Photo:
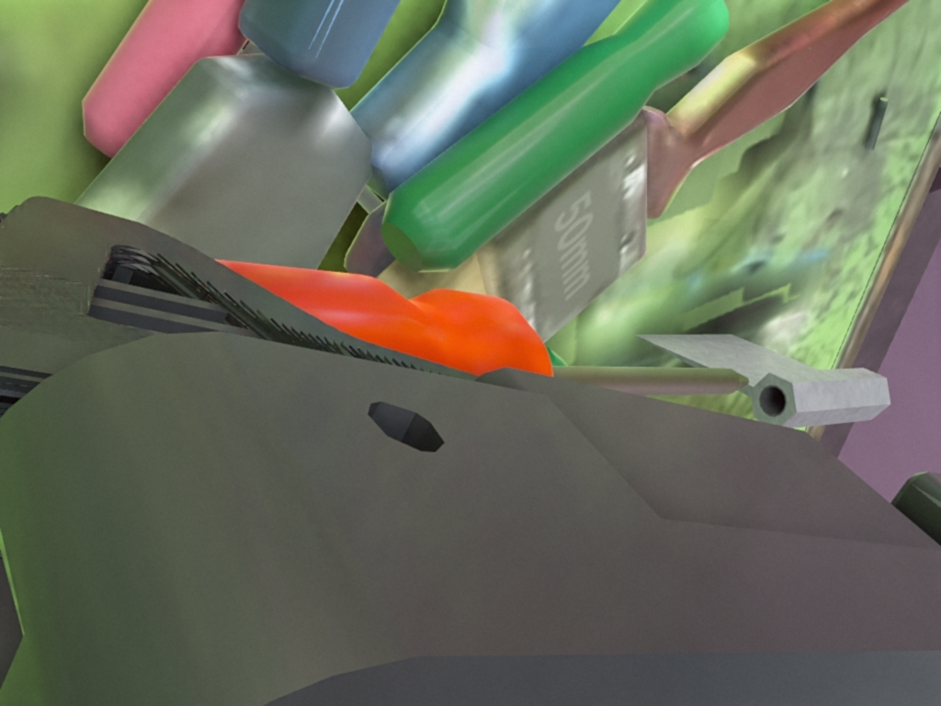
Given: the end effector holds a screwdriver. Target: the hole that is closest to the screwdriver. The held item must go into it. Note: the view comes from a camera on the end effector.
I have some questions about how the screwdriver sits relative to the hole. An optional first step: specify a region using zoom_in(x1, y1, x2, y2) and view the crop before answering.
zoom_in(620, 310, 790, 480)
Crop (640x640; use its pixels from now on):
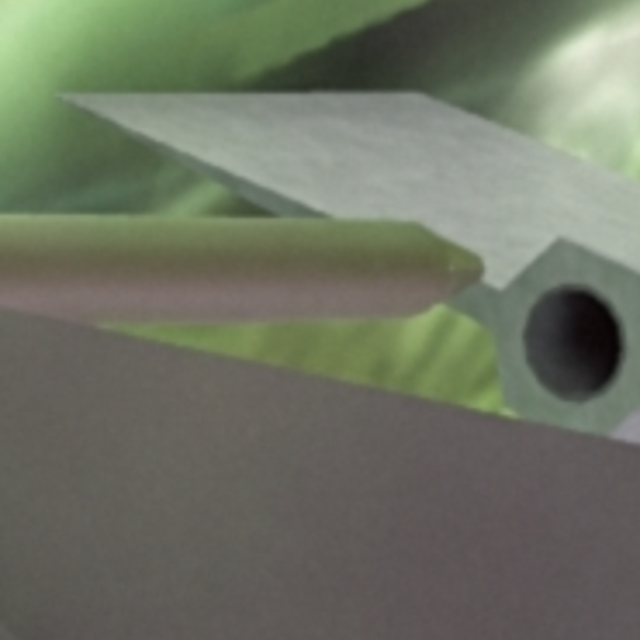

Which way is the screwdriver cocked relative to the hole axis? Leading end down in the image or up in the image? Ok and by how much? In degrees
Down, 1°

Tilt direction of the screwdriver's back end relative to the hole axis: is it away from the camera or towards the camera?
Towards
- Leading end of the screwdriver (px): (471, 268)
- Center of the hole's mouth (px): (574, 342)
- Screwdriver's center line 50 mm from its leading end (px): (51, 274)
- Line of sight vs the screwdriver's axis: 25°
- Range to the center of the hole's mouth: 27.3 cm
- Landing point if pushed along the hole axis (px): (571, 263)
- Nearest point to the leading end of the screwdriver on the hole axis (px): (474, 350)
